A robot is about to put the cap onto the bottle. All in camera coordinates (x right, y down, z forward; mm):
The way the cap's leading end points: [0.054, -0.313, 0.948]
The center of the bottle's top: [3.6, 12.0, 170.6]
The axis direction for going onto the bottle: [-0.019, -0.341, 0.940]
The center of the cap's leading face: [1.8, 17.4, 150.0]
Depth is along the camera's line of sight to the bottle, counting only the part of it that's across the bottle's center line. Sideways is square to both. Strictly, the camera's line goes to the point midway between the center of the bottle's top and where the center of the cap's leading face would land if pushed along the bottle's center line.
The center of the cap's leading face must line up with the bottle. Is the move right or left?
right
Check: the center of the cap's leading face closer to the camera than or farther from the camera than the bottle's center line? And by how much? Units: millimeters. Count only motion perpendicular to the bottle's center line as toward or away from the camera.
closer, 2 mm
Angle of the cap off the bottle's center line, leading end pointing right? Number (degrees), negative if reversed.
4
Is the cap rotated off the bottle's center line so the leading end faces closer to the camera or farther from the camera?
farther
